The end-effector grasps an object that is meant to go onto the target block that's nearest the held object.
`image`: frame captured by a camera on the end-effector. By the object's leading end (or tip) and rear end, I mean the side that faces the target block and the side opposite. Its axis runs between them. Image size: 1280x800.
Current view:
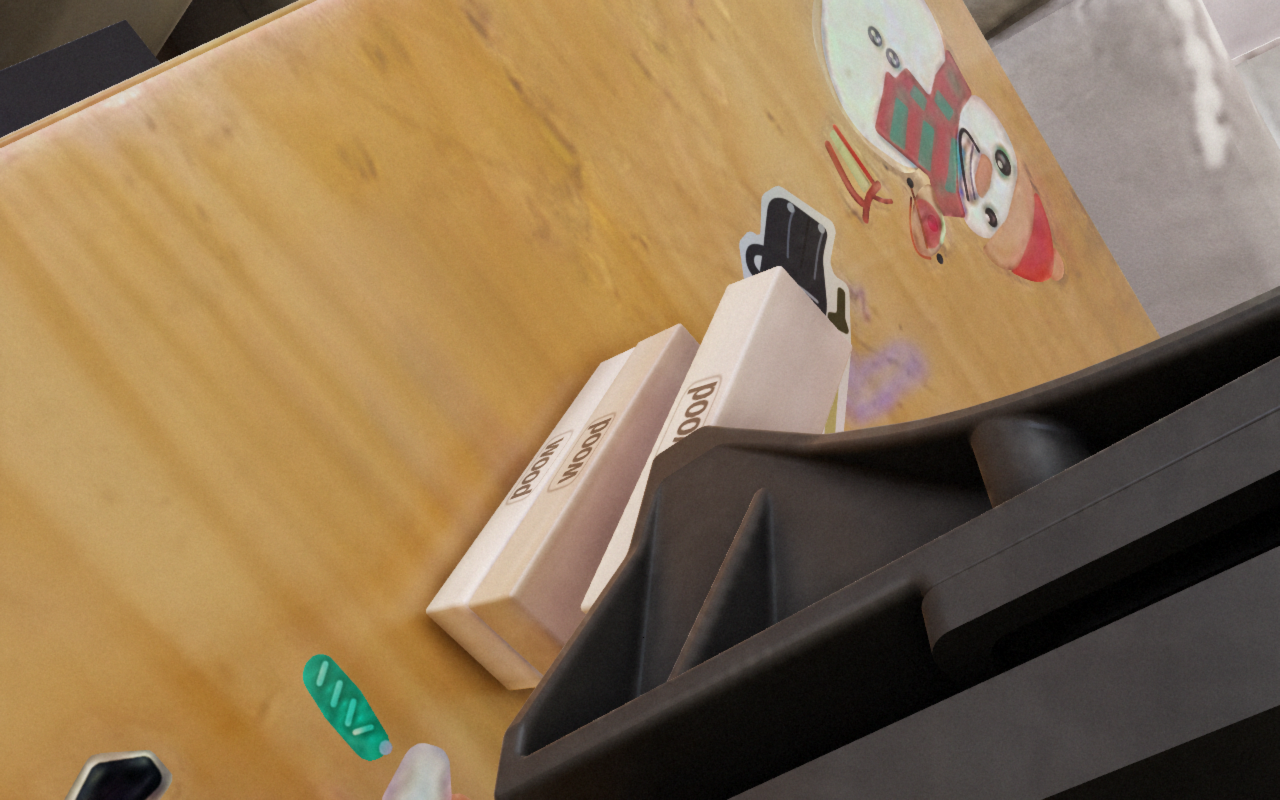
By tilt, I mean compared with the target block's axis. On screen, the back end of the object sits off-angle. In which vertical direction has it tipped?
Down

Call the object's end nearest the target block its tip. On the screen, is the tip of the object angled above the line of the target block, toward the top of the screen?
Yes

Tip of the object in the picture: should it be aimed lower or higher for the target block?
lower

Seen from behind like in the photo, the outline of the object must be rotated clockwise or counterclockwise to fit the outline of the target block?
clockwise
